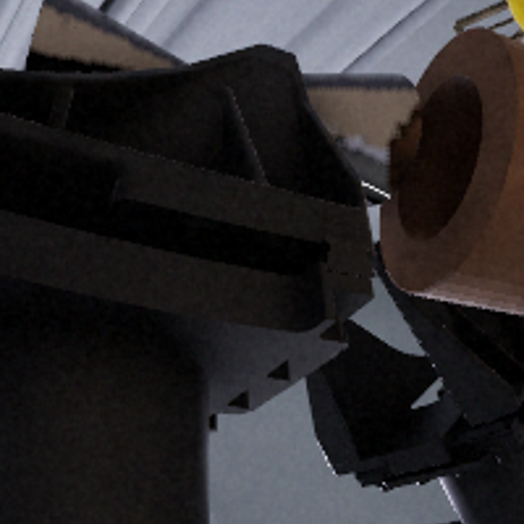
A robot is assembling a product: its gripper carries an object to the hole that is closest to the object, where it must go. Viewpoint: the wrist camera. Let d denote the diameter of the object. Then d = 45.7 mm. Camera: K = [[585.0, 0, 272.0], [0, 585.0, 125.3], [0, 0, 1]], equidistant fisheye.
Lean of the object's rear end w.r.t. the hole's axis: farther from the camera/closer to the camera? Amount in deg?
13 degrees closer

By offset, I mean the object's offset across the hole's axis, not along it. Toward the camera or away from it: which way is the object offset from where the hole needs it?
Away

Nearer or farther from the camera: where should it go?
nearer

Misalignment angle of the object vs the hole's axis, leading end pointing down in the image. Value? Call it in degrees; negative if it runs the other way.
-2

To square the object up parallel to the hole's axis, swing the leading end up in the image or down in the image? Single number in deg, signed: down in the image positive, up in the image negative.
2
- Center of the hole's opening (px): (436, 157)
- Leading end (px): (380, 139)
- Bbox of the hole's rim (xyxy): [398, 74, 482, 241]
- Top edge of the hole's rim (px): (459, 74)
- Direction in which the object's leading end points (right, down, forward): [0.90, 0.23, 0.37]
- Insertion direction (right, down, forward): [0.95, 0.28, 0.14]
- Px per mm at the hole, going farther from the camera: 1.4
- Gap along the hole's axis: 8.2 mm
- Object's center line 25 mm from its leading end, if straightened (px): (311, 118)
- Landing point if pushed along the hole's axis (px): (402, 145)
